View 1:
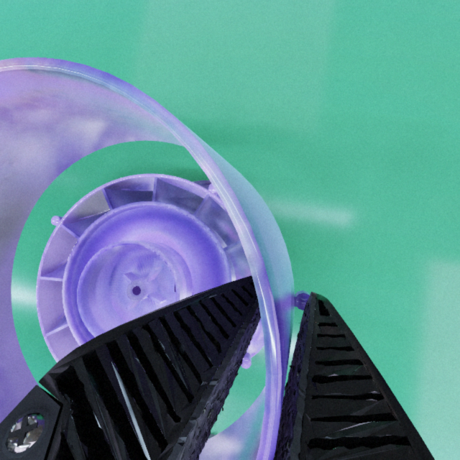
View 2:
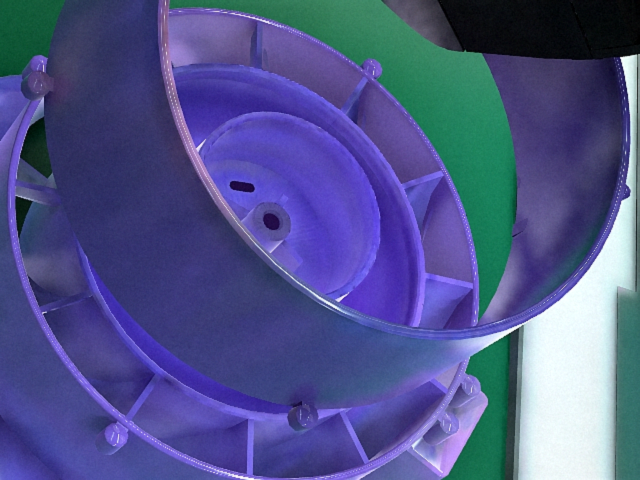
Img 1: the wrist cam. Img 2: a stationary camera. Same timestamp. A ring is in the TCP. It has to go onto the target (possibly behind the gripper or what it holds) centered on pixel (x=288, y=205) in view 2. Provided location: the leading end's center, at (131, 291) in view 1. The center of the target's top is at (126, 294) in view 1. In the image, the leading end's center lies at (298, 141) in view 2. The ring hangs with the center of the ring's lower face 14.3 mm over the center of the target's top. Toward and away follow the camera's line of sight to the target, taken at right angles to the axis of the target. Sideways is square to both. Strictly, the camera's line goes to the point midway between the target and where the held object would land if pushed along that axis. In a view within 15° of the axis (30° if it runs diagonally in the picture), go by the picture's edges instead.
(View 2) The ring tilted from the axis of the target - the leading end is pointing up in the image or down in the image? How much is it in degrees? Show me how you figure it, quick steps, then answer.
Leading end at (298, 141)
30 mm back along its center line: (363, 98)
If it were straight, that would be at (358, 82)
The difference has a component of 15.5 px down in the image
At about 4.55 px/mm, that's 15.5 / 4.55 = 3.4 mm
Its tail end leans asin(3.4 / 30) = 7° that way, so its leading end points up in the image
So: Up, 7°

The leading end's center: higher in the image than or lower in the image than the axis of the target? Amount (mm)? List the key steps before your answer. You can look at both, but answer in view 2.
Leading end at (298, 141), target at (288, 205)
Gap along the axis ≈ 14.3 mm
Pushed straight on, it lands at (271, 167)
Its miss has a component of 39.8 px up in the image
Scale that way ≈ 4.23 px/mm
Offset = 39.8 / 4.23 = 9.4 mm
So: Higher, 9.4 mm
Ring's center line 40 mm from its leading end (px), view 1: (30, 326)
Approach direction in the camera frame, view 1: [0.08, 0.08, 0.99]
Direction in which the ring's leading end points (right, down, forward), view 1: [0.20, 0.04, 0.98]
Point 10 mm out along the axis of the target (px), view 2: (307, 188)
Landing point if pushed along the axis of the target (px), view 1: (147, 285)

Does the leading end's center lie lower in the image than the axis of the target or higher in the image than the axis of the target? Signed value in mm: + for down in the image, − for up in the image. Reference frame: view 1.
-0.5
